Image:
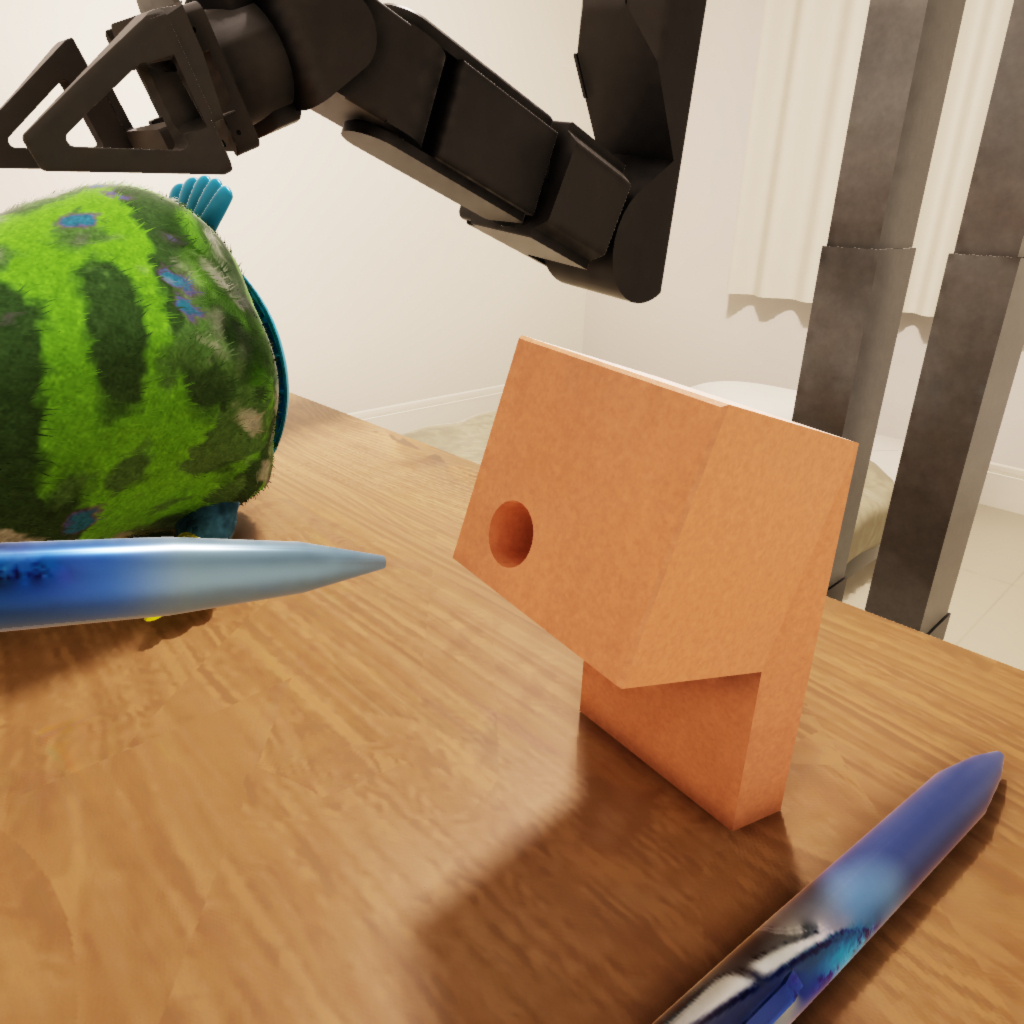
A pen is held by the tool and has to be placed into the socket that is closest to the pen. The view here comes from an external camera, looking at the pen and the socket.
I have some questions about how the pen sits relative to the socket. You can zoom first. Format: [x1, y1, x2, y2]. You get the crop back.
[90, 270, 570, 750]
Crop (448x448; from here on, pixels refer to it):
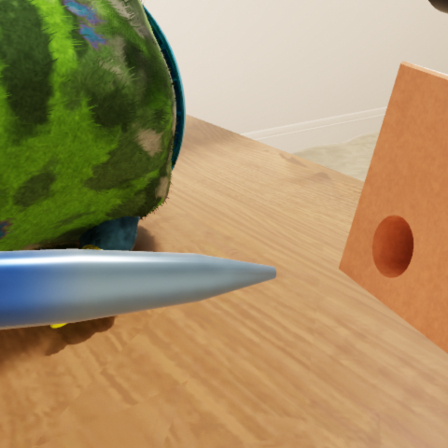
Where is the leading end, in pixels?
(273, 272)
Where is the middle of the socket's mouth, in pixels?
(392, 246)
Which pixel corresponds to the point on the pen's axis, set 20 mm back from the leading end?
(148, 280)
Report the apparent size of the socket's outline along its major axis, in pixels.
63
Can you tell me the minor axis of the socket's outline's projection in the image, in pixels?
41
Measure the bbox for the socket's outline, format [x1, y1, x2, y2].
[372, 214, 413, 278]
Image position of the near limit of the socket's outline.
(413, 247)
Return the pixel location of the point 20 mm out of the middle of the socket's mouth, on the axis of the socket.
(305, 240)
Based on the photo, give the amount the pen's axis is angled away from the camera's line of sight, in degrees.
61
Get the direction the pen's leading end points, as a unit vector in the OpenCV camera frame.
[0.78, -0.02, 0.63]
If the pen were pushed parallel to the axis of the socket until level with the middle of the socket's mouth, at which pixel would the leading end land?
(407, 277)
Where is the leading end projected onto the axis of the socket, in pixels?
(260, 236)
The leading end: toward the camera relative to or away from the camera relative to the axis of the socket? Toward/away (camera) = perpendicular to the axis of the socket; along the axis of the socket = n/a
Toward
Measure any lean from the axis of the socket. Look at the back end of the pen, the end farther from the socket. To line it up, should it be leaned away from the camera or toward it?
Toward it
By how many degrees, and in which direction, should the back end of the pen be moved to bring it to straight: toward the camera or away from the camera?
2°, toward the camera
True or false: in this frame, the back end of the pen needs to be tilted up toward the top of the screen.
True
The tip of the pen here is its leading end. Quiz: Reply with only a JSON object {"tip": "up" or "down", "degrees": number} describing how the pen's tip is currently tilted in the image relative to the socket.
{"tip": "up", "degrees": 5}
